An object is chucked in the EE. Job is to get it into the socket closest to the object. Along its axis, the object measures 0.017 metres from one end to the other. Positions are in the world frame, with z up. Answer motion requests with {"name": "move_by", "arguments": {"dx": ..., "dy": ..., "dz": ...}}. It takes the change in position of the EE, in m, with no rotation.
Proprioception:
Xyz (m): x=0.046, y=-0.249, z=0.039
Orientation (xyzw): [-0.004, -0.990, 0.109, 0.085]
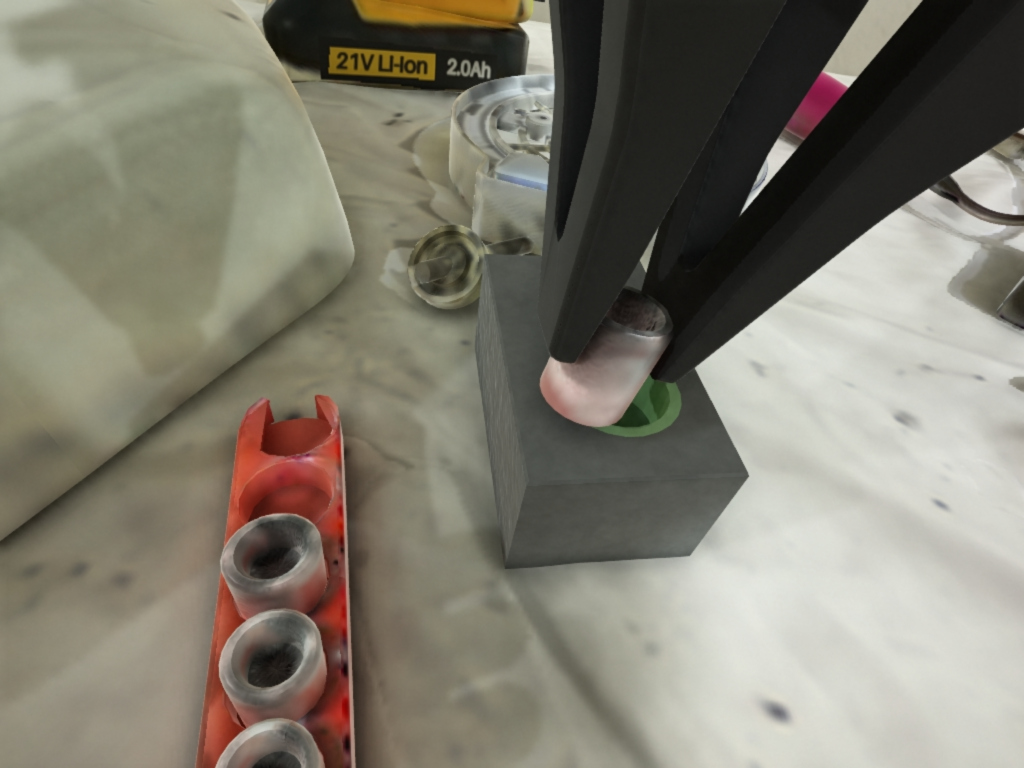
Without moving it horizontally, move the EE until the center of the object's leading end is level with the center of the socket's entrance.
{"name": "move_by", "arguments": {"dx": 0.000, "dy": 0.000, "dz": -0.007}}
